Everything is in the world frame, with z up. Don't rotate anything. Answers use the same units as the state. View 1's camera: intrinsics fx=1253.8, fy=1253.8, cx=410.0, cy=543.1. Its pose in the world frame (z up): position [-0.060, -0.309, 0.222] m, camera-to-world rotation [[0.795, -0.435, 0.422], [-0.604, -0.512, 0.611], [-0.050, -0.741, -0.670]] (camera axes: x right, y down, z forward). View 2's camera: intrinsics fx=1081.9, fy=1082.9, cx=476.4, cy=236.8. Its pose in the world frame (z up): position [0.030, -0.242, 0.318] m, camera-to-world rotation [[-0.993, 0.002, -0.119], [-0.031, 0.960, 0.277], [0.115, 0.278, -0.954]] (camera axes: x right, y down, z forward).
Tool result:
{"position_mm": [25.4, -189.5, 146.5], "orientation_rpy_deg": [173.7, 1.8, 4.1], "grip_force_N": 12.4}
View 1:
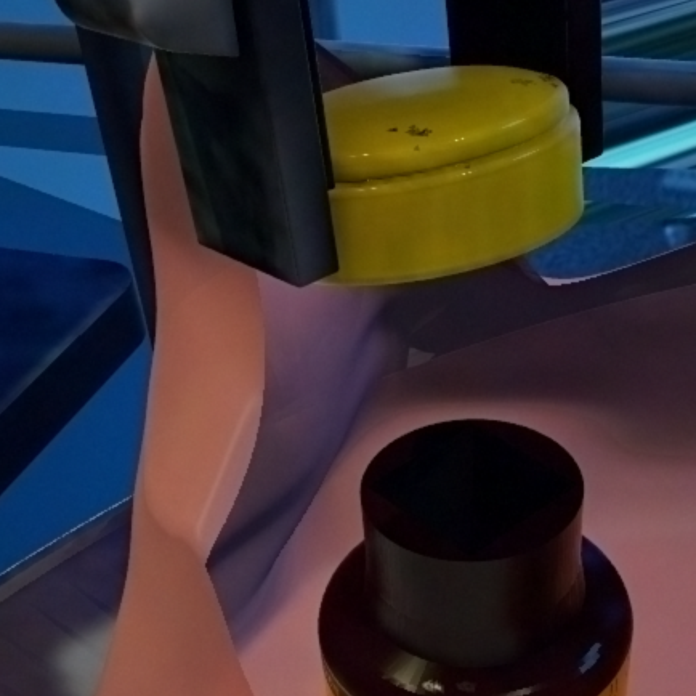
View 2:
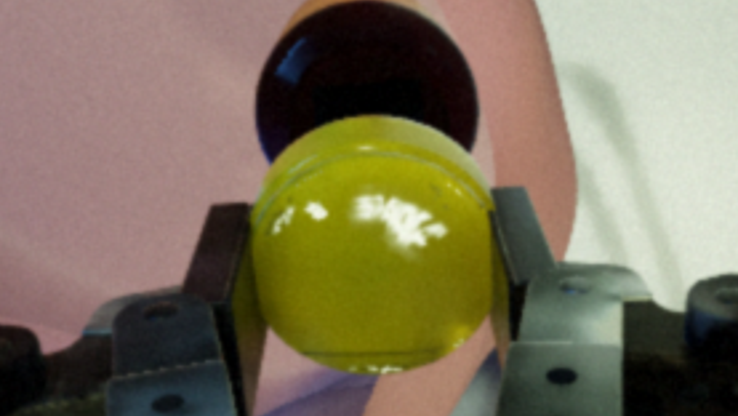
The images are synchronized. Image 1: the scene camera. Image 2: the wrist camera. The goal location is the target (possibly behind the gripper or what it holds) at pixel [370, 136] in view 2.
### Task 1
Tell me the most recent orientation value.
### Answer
[173.7, 1.8, 4.1]
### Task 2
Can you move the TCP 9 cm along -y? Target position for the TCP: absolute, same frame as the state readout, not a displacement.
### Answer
[25.4, -279.5, 146.5]
